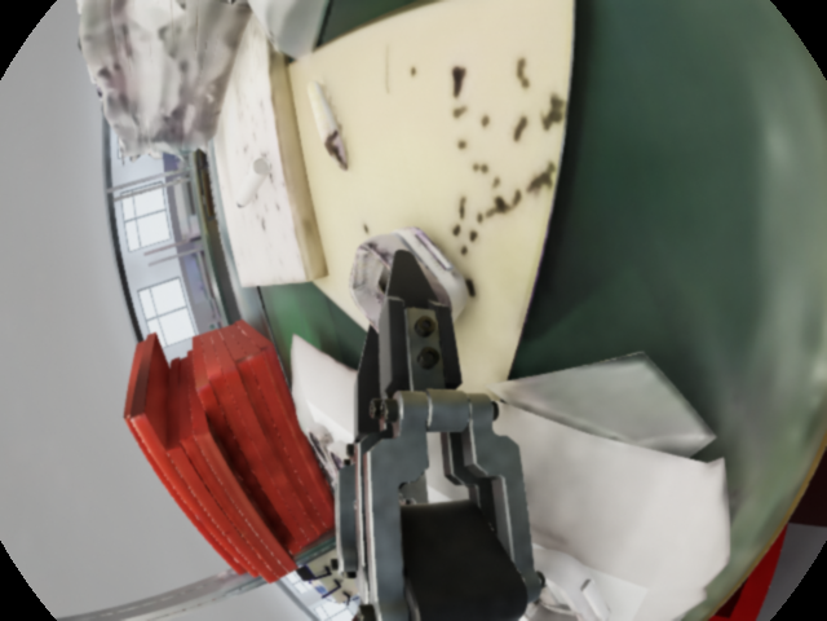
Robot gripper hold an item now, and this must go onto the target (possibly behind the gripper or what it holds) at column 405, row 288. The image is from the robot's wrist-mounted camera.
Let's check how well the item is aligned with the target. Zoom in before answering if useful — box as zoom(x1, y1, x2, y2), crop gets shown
zoom(310, 160, 550, 400)
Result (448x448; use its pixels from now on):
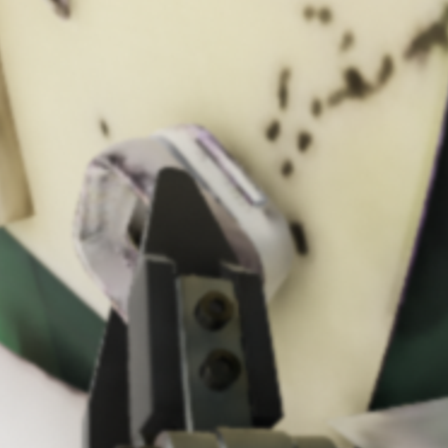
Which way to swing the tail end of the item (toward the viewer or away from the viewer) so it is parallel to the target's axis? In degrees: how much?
1 degree away
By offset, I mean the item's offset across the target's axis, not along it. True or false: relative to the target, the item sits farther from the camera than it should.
False
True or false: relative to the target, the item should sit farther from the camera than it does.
True
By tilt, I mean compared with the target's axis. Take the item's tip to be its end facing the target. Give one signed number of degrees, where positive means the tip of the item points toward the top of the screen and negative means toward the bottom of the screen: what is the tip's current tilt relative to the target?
7
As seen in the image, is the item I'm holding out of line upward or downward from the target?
downward
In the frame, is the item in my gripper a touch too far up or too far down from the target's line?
down
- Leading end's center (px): (175, 248)
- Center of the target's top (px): (177, 239)
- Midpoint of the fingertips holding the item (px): (148, 233)
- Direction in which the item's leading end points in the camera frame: [0.71, -0.41, 0.58]
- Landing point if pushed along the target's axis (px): (190, 242)
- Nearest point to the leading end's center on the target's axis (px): (162, 245)
